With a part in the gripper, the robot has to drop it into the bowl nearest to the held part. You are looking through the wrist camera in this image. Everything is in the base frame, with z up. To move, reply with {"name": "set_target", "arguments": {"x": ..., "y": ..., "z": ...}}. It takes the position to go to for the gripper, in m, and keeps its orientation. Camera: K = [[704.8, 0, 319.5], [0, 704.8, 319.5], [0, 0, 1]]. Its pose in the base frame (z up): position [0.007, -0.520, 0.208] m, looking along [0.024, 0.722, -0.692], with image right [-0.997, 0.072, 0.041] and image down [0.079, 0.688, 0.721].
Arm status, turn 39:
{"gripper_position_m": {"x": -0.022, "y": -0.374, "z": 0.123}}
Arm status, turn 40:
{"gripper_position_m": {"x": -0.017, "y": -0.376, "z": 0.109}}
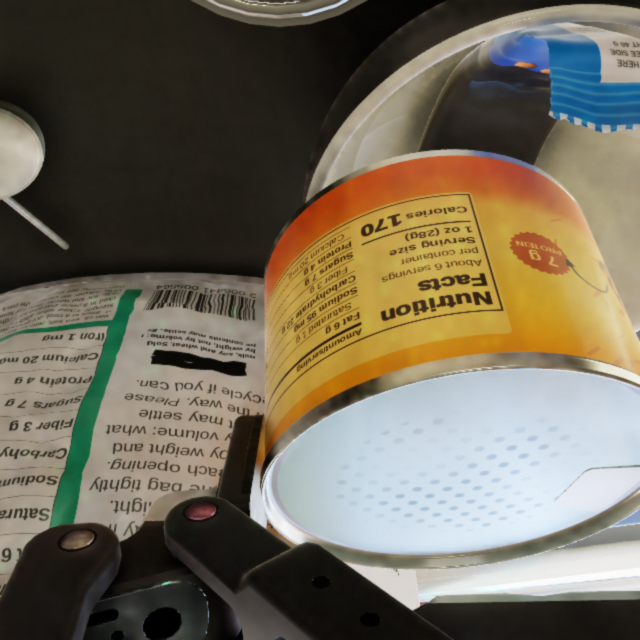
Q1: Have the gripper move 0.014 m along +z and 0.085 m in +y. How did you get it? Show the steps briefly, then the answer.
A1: Now at {"x": -0.017, "y": -0.376, "z": 0.109}
Move by {"x": 0.000, "y": 0.085, "z": 0.014}
x: -0.017 + 0.000 = -0.017
y: -0.376 + 0.085 = -0.291
z: 0.109 + 0.014 = 0.123
Final answer: {"name": "set_target", "arguments": {"x": -0.017, "y": -0.291, "z": 0.123}}
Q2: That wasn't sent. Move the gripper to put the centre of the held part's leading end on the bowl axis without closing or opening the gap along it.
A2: {"name": "set_target", "arguments": {"x": -0.044, "y": -0.384, "z": 0.109}}
